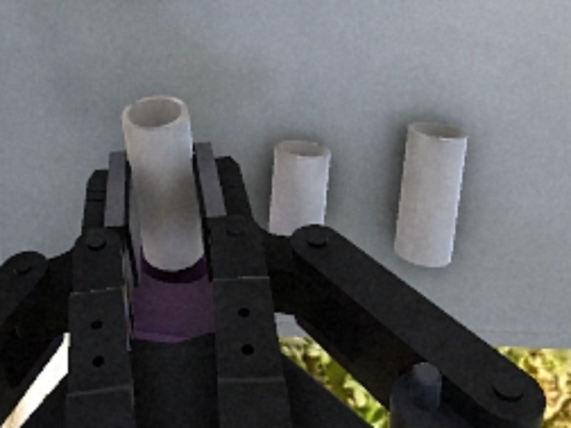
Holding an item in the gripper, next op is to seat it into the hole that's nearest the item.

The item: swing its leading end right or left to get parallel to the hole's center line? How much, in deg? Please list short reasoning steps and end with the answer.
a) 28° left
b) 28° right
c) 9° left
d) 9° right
Leading end at (173, 248)
50 mm back along its center line: (154, 112)
If it were straight, that would be at (181, 96)
The difference has a component of 25.8 px left
At about 3.42 px/mm, that's 25.8 / 3.42 = 7.5 mm
Its tail end leans asin(7.5 / 50) = 9° that way, so its leading end points right
=> c
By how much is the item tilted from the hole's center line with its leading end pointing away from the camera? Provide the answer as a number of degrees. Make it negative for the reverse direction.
13
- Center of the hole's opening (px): (173, 264)
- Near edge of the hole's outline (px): (172, 283)
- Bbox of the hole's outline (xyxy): [138, 247, 208, 283]
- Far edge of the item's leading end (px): (173, 228)
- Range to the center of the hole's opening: 23.4 cm
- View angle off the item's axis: 49°
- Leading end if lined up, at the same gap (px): (174, 246)
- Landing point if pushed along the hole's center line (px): (172, 267)
